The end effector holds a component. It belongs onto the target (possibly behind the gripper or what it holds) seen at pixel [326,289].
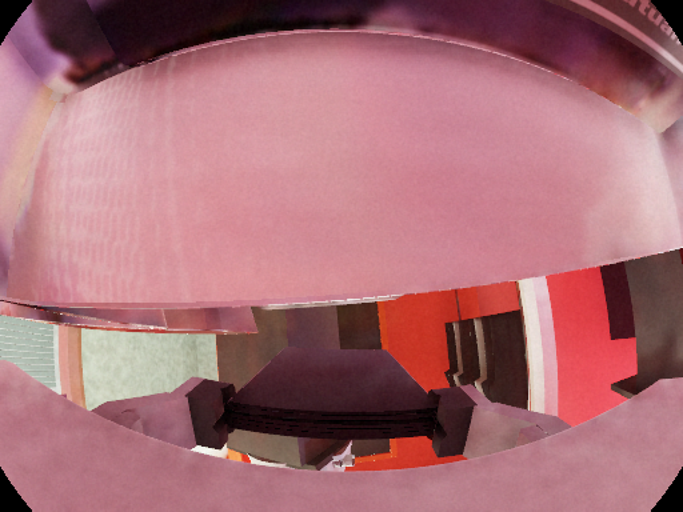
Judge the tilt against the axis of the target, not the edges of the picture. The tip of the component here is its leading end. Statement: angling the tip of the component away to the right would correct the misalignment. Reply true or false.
false
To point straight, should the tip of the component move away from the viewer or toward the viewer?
away
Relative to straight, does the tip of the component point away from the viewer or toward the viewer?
toward
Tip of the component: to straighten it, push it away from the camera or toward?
Away
